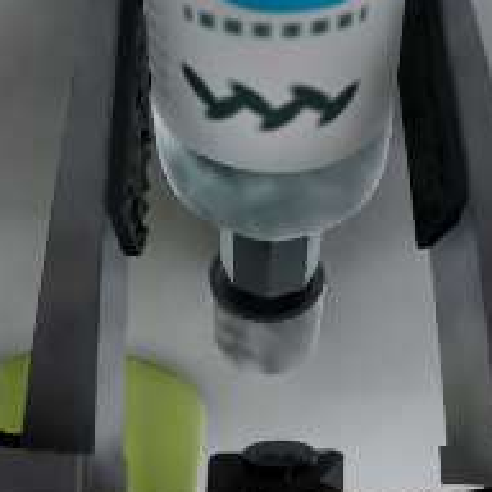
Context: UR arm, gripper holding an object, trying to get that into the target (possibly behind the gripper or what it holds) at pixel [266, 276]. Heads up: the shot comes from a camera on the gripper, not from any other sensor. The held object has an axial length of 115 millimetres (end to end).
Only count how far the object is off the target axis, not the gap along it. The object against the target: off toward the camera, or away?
toward the camera
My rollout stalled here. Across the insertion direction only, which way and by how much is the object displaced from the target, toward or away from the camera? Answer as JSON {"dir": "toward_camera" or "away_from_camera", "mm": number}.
{"dir": "toward_camera", "mm": 1.9}
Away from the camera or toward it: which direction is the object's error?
Toward the camera.
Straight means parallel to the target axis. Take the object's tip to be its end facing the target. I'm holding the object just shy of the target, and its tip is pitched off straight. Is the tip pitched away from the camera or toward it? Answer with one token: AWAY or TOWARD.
TOWARD
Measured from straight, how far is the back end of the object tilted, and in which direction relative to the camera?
2.0°, away from the camera
